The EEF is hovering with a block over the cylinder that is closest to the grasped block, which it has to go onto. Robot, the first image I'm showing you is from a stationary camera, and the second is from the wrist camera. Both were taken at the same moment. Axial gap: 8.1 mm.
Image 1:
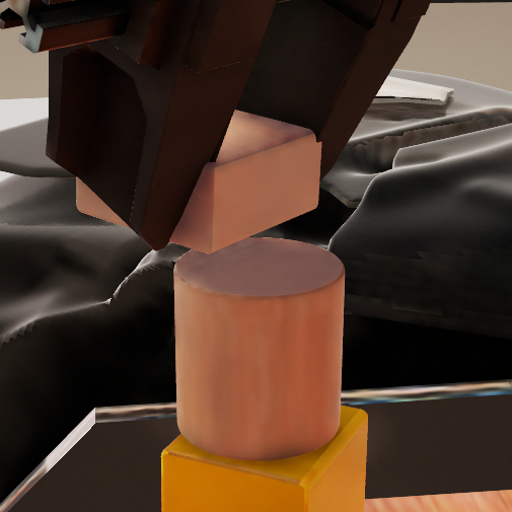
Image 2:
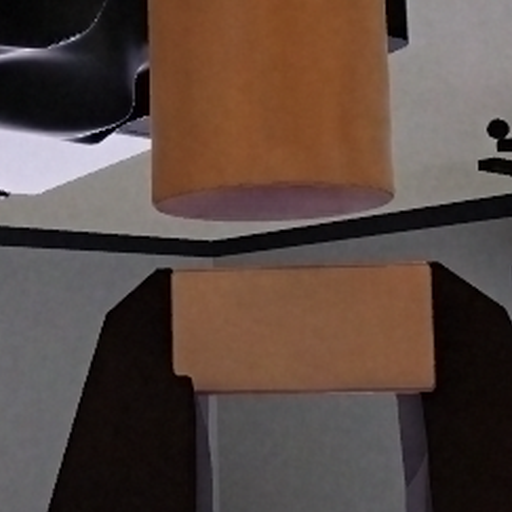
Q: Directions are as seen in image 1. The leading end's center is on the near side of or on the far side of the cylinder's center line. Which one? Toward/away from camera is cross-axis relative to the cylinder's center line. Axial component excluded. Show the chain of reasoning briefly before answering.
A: Image 1: leading end at (198, 210), cylinder at (259, 264)
Image 2: leading end at (299, 278), cylinder at (272, 206)
Let g be the gap along the axis, d the offset away from image 1's camera, and s the offset to the right in image 1
s ≈ -10.3 mm
In image 1 it looks 9.0 mm out along the axis: 0.94 g + 0.35 d + 0.01 s = 9.0
In image 2 it looks 3.1 mm across the axis (right is positive): -0.77 d - 0.64 s = 3.1
Solving: g = 8.0 mm, d = 4.5 mm
So: far side
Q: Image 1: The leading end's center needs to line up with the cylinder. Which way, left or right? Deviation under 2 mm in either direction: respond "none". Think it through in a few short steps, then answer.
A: Leading end at (198, 210), cylinder at (259, 264)
Gap along the axis ≈ 8.1 mm
Pushed straight on, it lands at (199, 255)
Its miss has a component of 60.2 px left
Scale that way ≈ 5.86 px/mm
Offset = 60.2 / 5.86 = 10.3 mm
So: right
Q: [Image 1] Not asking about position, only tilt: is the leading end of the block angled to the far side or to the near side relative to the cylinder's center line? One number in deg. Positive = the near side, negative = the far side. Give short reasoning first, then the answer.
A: If it were straight, the block would be seen about 72° from end-on
It's seen about 70° from end-on
Its tail end leans 72 - 70 = 2° to the near side, so its leading end points to the far side
So: -2
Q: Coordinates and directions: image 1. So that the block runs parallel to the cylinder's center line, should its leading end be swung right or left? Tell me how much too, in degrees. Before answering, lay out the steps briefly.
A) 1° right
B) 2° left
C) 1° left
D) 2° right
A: Leading end at (198, 210)
10 mm back along its center line: (200, 154)
If it were straight, that would be at (197, 153)
The difference has a component of 2.4 px right
At about 6.01 px/mm, that's 2.4 / 6.01 = 0.4 mm
Its tail end leans asin(0.4 / 10) = 2° that way, so its leading end points left
So: D
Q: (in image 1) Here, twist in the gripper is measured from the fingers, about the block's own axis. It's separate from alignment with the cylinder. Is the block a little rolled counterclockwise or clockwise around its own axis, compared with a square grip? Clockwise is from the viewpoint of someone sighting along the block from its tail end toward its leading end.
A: counterclockwise
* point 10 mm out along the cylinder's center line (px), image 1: (259, 208)
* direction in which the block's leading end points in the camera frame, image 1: [-0.05, 0.91, 0.40]
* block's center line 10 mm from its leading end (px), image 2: (301, 356)
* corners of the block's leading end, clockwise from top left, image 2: (169, 267), (431, 260), (404, 287), (198, 293)
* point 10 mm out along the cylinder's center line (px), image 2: (275, 289)
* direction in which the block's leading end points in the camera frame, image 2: [-0.01, -0.99, 0.17]
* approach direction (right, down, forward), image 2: [-0.02, -0.99, 0.13]
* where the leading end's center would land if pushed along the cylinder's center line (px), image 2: (296, 217)
